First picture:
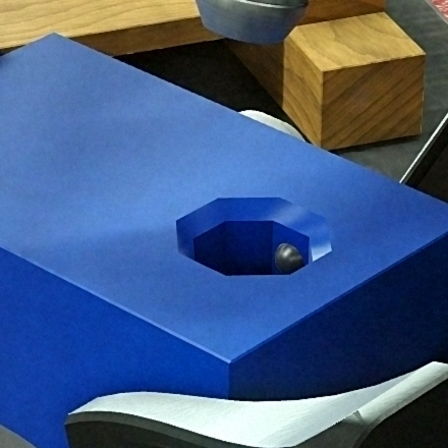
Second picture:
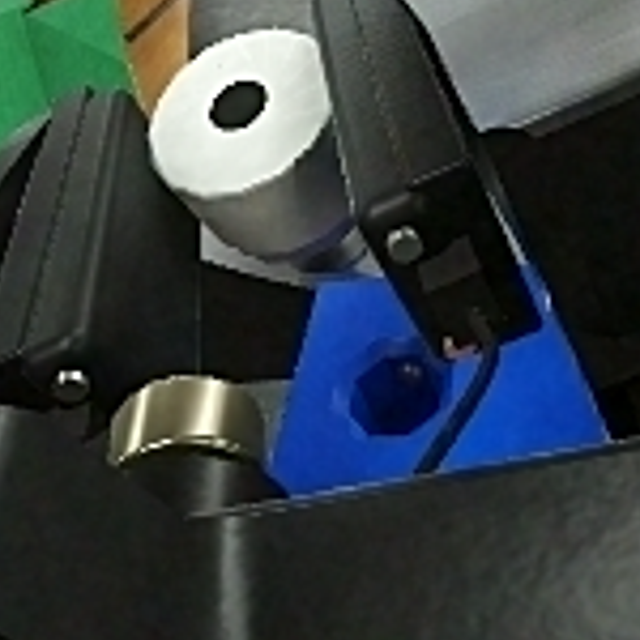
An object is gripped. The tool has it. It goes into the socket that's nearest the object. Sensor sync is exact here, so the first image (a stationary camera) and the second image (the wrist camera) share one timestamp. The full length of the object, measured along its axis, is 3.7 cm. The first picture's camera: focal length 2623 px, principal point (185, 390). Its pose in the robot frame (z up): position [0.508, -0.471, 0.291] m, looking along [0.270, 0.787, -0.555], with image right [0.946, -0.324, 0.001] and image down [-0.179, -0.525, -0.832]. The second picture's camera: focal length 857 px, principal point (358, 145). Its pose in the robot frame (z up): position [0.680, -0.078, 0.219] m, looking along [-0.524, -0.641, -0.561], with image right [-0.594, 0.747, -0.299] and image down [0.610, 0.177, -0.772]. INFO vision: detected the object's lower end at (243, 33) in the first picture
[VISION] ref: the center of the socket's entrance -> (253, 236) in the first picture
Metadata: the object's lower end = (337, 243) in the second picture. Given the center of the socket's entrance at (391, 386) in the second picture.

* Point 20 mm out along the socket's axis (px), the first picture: (255, 112)
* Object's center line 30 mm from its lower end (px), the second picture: (261, 136)
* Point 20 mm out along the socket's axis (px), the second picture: (357, 311)
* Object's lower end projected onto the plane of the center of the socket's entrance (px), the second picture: (395, 374)
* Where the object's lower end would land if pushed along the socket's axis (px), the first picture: (240, 242)

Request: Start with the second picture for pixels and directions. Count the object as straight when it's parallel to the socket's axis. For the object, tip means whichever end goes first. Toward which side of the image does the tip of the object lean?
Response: Right

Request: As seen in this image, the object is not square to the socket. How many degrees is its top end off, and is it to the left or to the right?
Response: 7 degrees, to the left

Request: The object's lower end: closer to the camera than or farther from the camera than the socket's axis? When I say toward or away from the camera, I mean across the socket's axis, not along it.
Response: Farther

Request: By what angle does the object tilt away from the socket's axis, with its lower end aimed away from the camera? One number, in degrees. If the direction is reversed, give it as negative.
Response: +16

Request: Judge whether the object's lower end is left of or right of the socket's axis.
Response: Right

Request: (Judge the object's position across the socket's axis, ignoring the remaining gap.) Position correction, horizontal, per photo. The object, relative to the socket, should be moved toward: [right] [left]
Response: Left
